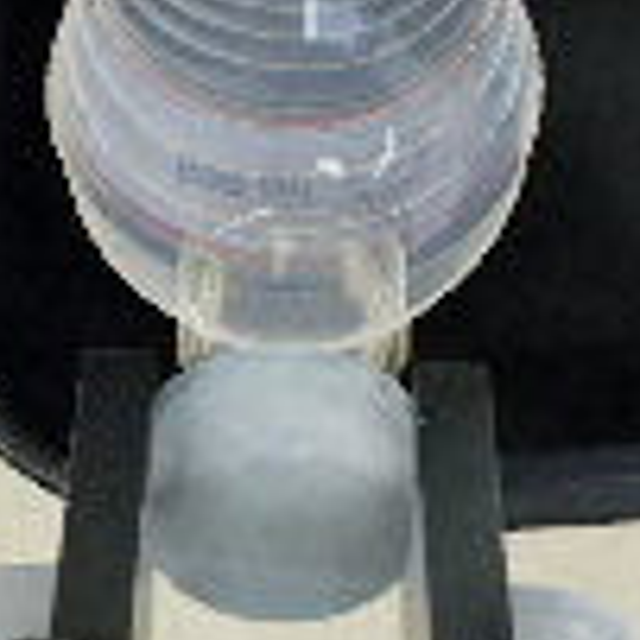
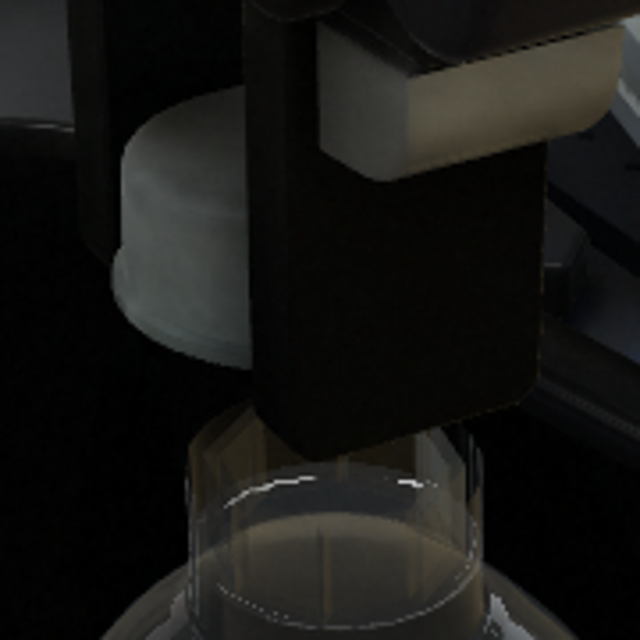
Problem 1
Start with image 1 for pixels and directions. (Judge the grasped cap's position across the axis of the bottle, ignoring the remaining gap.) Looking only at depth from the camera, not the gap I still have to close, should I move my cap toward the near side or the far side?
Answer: Toward the far side.

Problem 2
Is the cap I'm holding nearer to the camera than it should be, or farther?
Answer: It's nearer than it should be.

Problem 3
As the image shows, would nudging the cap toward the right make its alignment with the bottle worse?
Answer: No

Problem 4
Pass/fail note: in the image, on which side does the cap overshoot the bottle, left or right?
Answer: Left

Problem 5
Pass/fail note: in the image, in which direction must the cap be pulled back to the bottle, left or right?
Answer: Right
